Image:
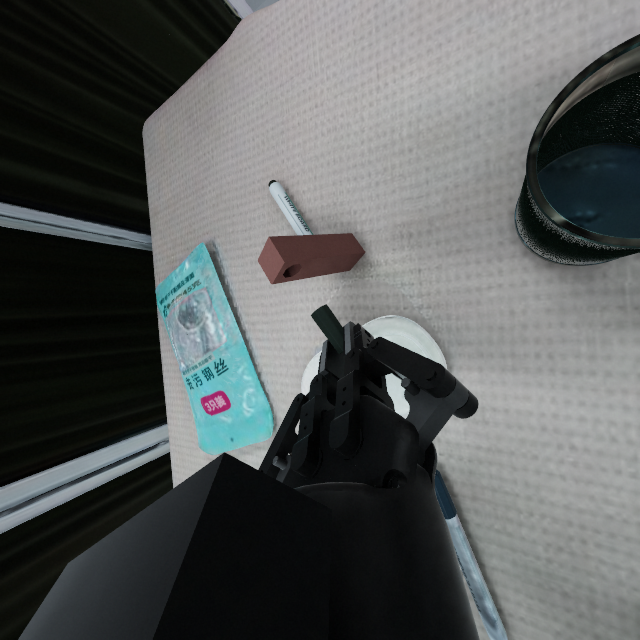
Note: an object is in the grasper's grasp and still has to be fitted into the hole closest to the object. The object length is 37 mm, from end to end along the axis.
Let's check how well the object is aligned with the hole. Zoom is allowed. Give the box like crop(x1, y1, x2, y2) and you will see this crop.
crop(260, 240, 380, 360)
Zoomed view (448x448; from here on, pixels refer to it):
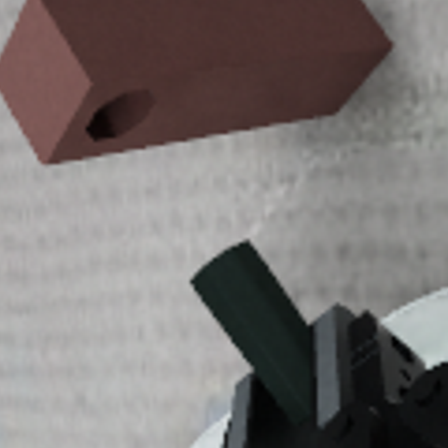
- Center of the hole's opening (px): (121, 115)
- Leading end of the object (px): (220, 262)
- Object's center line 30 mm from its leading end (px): (304, 380)
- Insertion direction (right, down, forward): [-0.50, -0.82, 0.26]
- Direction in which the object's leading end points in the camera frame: [-0.57, -0.80, 0.17]
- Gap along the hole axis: 40.4 mm
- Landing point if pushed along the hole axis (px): (126, 110)
